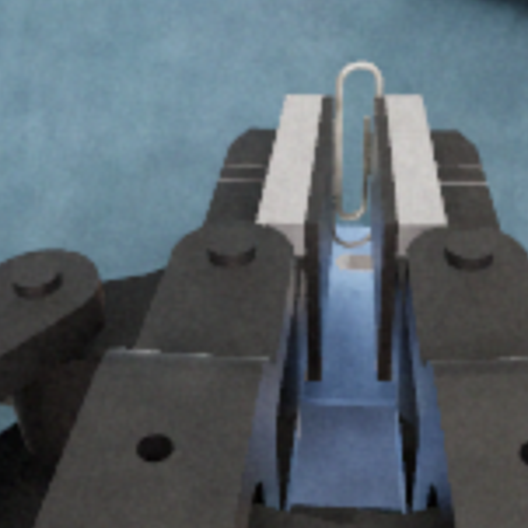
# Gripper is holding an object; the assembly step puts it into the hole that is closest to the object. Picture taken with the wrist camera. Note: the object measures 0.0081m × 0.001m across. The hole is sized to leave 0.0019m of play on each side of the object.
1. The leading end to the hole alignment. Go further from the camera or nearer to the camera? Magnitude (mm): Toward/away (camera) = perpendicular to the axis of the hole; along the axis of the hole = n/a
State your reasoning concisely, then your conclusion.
Leading end at (353, 247), hole at (377, 263)
Gap along the axis ≈ 9.9 mm
Pushed straight in, it lands at (352, 300)
Its miss has a component of 38.1 px nearer to the camera
Scale that way ≈ 3.19 px/mm
Offset = 38.1 / 3.19 = 11.9 mm
Answer: 11.9 mm further

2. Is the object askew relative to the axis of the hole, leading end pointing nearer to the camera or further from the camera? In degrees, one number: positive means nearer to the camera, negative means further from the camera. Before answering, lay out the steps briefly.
If it were straight, the object would be seen about 60° from end-on
It's seen about 61° from end-on
Its tail end leans 61 - 60 = 1° further from the camera, so its leading end points nearer to the camera
Answer: 1
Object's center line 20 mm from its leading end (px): (356, 127)
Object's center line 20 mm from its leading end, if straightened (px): (356, 128)
